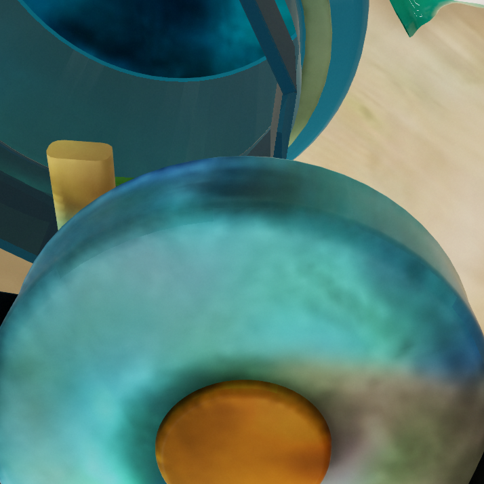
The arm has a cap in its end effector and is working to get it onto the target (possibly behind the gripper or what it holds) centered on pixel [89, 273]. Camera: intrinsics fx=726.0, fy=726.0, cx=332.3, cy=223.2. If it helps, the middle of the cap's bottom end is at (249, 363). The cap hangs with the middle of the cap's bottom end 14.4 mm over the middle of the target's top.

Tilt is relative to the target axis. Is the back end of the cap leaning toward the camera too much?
Yes
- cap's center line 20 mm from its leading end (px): (246, 459)
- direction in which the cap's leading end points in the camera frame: [-0.09, -0.44, 0.89]
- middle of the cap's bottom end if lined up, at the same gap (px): (70, 341)
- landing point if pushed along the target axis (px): (251, 297)
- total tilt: 13.0 degrees
